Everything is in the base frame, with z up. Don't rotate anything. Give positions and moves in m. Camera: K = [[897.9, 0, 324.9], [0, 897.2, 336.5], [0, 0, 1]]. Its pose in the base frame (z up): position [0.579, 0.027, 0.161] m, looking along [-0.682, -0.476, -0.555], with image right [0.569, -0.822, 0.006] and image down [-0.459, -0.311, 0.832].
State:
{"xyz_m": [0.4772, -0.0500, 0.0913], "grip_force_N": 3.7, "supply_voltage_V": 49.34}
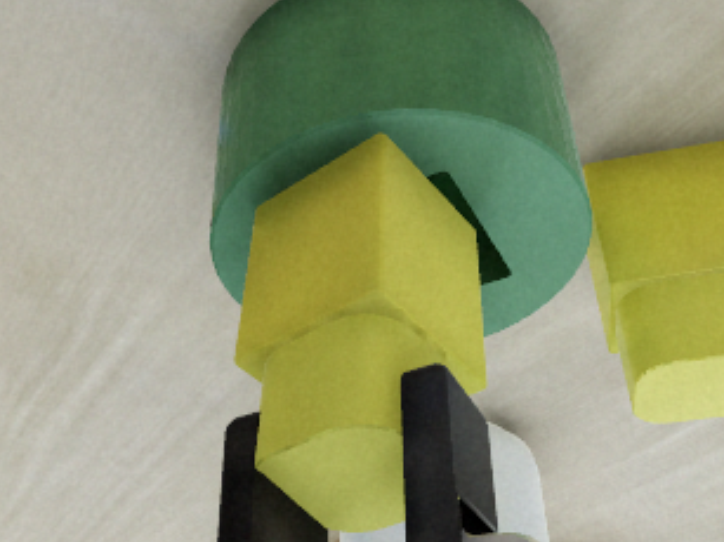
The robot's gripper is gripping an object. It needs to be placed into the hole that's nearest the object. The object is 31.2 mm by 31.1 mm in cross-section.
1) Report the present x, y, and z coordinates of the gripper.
[0.4772, -0.0500, 0.0913]
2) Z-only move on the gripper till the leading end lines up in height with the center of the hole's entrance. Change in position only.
[0.0000, 0.0000, -0.0020]
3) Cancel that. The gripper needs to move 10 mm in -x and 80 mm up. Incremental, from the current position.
[-0.0100, 0.0000, 0.0800]
